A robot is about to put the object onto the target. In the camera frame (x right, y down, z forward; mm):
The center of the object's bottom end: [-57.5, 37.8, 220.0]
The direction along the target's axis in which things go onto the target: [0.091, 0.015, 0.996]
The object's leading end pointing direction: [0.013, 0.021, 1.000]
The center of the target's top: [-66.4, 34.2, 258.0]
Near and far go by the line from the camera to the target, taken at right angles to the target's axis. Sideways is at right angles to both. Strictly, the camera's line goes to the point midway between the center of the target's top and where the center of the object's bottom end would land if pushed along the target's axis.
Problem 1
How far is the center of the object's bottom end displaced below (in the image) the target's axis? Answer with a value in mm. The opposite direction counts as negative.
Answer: 8.4

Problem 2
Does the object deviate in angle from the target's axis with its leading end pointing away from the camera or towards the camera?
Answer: Away

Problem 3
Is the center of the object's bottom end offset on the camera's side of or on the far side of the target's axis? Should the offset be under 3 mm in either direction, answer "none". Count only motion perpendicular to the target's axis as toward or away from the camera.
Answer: Camera's side
